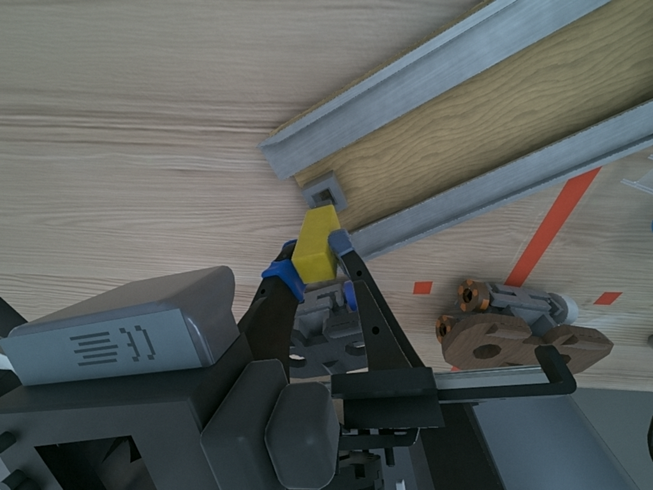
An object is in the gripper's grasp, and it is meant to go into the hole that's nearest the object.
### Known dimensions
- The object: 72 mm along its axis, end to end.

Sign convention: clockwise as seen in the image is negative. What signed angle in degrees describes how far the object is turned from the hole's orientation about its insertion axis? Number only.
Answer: -10

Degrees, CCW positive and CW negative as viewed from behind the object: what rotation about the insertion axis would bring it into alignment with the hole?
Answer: 10°

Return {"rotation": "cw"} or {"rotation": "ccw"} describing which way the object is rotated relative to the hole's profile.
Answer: {"rotation": "cw"}

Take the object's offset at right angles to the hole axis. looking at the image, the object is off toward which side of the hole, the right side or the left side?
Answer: the right side

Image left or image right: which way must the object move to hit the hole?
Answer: Image left

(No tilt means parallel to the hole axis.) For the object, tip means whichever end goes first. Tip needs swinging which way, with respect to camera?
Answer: Away from the camera.

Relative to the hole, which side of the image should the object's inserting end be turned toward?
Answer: Left

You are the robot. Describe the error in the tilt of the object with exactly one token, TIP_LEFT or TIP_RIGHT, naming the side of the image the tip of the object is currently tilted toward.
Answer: TIP_RIGHT

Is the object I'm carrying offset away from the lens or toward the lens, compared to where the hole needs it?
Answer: It's offset away from the lens.

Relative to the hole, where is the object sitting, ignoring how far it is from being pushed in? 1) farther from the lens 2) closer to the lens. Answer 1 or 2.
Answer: 1

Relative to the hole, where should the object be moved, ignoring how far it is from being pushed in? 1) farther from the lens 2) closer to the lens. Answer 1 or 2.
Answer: 2
